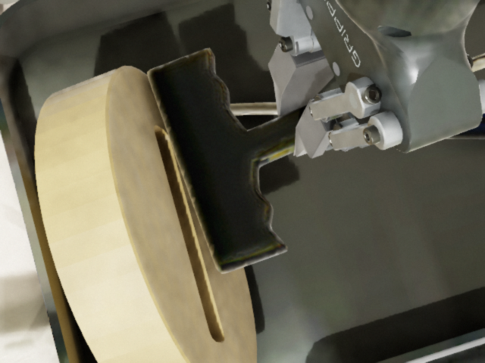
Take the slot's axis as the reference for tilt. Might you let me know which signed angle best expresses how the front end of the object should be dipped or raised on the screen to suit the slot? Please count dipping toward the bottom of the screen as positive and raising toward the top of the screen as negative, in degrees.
-1.7°
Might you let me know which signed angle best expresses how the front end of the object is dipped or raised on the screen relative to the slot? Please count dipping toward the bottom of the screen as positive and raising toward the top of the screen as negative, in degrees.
+1.7°
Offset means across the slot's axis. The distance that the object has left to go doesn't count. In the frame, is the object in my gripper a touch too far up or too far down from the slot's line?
up
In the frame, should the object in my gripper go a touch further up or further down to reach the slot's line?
down
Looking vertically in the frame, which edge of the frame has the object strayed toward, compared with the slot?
The top edge
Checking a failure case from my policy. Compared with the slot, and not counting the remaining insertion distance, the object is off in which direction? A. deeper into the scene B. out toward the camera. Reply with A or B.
A
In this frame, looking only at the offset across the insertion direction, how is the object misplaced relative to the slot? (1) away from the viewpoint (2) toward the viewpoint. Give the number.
1
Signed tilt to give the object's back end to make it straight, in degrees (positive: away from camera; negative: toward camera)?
-8.6°
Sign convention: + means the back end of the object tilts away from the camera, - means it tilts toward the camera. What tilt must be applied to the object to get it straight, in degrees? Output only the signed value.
-8.6
